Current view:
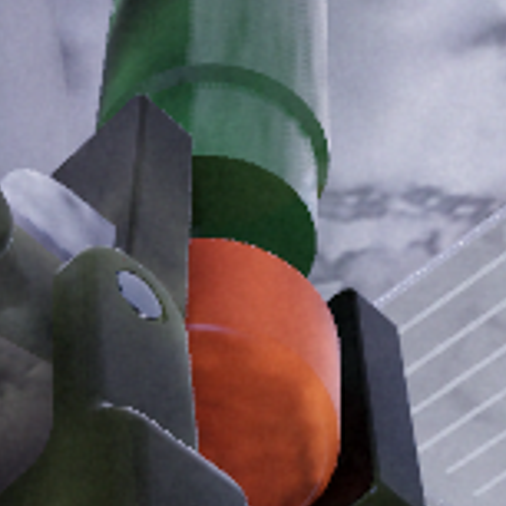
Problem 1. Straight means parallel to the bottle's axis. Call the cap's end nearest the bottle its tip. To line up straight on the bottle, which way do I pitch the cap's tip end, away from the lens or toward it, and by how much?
Toward the lens, 8°
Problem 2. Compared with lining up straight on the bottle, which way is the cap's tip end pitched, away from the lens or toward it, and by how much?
Away from the lens, 8°
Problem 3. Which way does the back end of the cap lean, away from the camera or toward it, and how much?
Toward the camera, 8 degrees.
